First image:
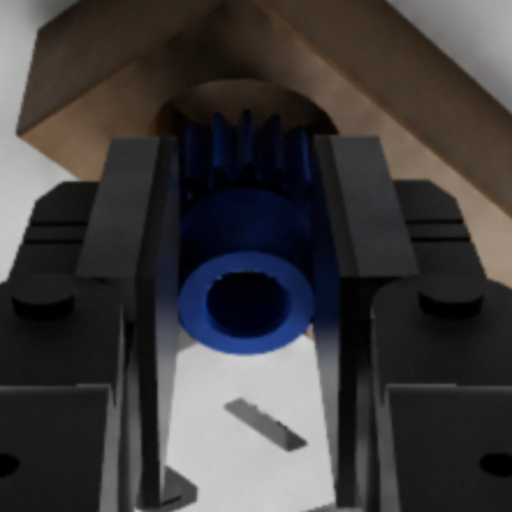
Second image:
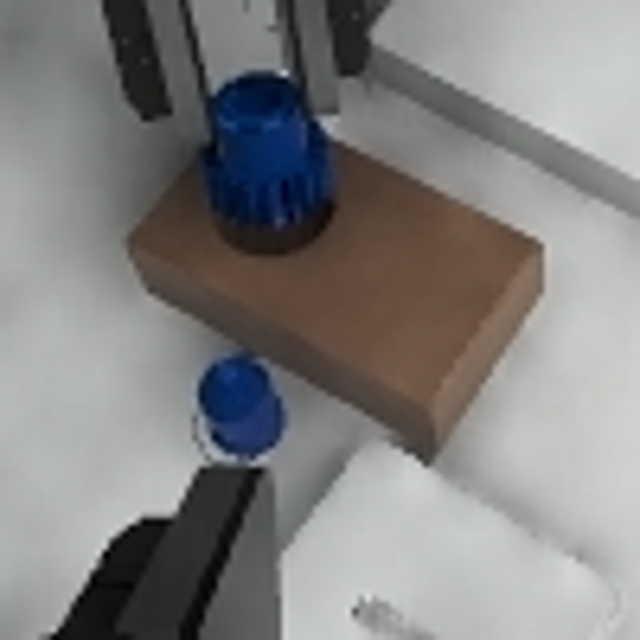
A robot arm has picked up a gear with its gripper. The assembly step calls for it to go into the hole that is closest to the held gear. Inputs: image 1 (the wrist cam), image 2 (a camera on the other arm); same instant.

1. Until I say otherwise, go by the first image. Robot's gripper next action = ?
Tilt the gear's back end 3.7° left and 13.3° to the far side, pivoting on its leading end. Move the gear 0.5 mm to the near side. Then guide it straight in.
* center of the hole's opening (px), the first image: (244,148)
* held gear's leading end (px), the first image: (242,188)
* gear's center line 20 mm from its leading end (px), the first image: (246,301)
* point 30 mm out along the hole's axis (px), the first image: (227,360)
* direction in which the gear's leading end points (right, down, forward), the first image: [-0.01, -0.56, 0.83]
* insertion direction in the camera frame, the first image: [0.07, -0.73, 0.68]
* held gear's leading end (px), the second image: (269,186)
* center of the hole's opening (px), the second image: (273,201)
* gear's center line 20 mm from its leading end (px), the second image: (255,101)
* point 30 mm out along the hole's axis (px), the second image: (245,105)
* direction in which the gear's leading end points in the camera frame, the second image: [0.04, 0.75, 0.66]
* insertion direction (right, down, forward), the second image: [0.06, 0.57, 0.82]
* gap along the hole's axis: 5.8 mm
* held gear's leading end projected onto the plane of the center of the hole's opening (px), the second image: (274,203)
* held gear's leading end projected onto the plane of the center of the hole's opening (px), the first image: (245,151)
